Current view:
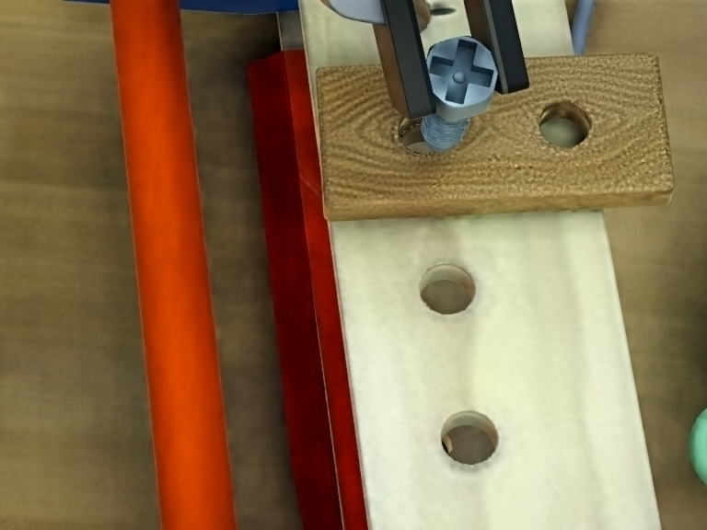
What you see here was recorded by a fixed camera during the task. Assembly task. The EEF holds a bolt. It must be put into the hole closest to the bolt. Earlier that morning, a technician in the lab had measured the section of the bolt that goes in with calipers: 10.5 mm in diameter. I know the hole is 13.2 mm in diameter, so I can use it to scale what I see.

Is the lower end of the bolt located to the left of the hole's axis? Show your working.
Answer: Lower end at (440,137), hole at (423,129)
Gap along the axis ≈ 4.6 mm
Pushed straight in, it lands at (439,145)
Its miss has a component of 17.3 px to the right
Scale that way ≈ 3.91 px/mm
Offset = 17.3 / 3.91 = 4.4 mm
Answer: No
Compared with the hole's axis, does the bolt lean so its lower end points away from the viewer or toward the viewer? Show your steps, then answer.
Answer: Lower end at (440,137)
50 mm back along its center line: (460,74)
If it were straight, that would be at (451,40)
The difference has a component of 31.0 px toward the viewer
At about 3.74 px/mm, that's 31.0 / 3.74 = 8.3 mm
Its rear end leans asin(8.3 / 50) = 10° that way, so its lower end points away from the viewer
Answer: Away
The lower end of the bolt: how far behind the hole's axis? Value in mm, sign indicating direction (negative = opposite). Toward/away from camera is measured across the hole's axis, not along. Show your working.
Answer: Lower end at (440,137), hole at (423,129)
Gap along the axis ≈ 4.6 mm
Pushed straight in, it lands at (439,145)
Its miss has a component of 14.6 px toward the viewer
Scale that way ≈ 3.48 px/mm
Offset = 14.6 / 3.48 = 4.2 mm
Answer: -4.2
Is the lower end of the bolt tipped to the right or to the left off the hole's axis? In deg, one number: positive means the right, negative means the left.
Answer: -3
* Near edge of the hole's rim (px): (420,152)
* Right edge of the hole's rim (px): (449,132)
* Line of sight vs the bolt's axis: 18°
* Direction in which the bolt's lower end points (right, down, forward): [-0.06, 0.24, 0.97]
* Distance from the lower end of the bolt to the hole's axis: 6.1 mm
